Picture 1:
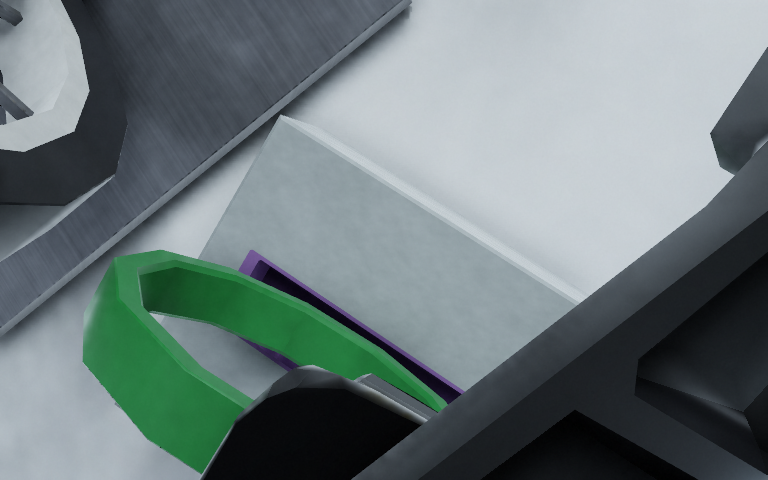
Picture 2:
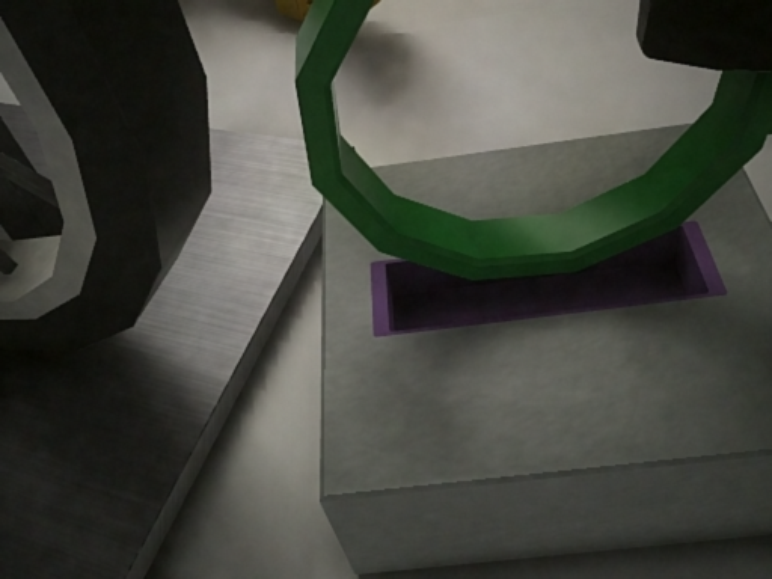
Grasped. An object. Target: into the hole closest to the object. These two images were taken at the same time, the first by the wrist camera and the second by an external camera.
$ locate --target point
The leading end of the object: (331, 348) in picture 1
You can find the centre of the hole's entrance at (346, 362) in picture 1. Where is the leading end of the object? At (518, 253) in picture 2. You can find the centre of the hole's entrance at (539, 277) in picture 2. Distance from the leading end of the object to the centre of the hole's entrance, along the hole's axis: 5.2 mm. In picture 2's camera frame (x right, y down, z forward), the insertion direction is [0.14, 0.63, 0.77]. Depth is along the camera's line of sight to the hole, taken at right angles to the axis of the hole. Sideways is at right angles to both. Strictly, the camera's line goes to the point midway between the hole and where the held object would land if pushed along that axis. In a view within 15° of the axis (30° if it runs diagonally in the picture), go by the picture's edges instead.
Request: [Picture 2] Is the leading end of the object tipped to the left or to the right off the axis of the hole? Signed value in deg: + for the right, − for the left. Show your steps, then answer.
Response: Leading end at (518, 253)
50 mm back along its center line: (545, 16)
If it were straight, that would be at (515, 22)
The difference has a component of 30.1 px to the right
At about 7.11 px/mm, that's 30.1 / 7.11 = 4.2 mm
Its tail end leans asin(4.2 / 50) = 5° that way, so its leading end points to the left
Answer: -5
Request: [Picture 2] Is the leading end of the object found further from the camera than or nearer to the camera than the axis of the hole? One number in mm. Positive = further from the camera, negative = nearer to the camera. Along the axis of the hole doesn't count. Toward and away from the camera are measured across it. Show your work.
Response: Picture 2: leading end at (518, 253), hole at (539, 277)
Picture 1: leading end at (331, 348), hole at (346, 362)
Let g be the gap along the axis, d the offset away from picture 2's camera, and s the offset to the right in picture 2
s ≈ -4.0 mm
In picture 2 it looks 4.5 mm out along the axis: 0.64 g + 0.77 d + 0.02 s = 4.5
In picture 1 it looks 1.4 mm out along the axis: 0.31 g - 0.9 d - 0.29 s = 1.4
Solving: g = 5.3 mm, d = 1.6 mm
Answer: 1.6
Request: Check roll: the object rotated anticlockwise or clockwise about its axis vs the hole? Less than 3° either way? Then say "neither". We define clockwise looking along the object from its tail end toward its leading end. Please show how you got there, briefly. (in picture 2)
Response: Across its leading end, its midline runs from (454, 259) to (582, 248)
Matched to the hole, that would run from (454, 258) to (582, 249)
So it's rolled about 1° anticlockwise
Answer: neither
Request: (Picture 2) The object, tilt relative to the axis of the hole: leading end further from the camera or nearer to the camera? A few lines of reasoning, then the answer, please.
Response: If it were straight, the object would be seen about 42° from end-on
It's seen about 43° from end-on
Its tail end leans 43 - 42 = 1° further from the camera, so its leading end points nearer to the camera
Answer: nearer
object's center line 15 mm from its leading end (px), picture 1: (316, 361)
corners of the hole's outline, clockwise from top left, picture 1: (259, 258), (479, 405), (437, 470), (222, 321)
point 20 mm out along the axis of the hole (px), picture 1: (320, 377)
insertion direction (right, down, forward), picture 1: [0.23, -0.02, 0.97]
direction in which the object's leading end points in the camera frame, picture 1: [0.15, -0.06, 0.99]
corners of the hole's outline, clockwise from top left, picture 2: (385, 263), (682, 225), (709, 293), (389, 331)
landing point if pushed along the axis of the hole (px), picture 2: (518, 271)
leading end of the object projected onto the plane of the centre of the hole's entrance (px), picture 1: (338, 345)
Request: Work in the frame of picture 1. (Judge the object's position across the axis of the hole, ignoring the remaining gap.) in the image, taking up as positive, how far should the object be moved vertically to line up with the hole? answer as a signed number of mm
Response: -4.3 mm
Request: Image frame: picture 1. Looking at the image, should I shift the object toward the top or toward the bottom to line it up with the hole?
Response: Shift it toward the bottom of the image.
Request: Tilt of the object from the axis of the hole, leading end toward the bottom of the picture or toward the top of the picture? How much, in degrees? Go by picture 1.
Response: up, 4°
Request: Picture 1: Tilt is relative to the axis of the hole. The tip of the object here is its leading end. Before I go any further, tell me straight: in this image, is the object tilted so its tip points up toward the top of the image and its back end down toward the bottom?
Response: Yes
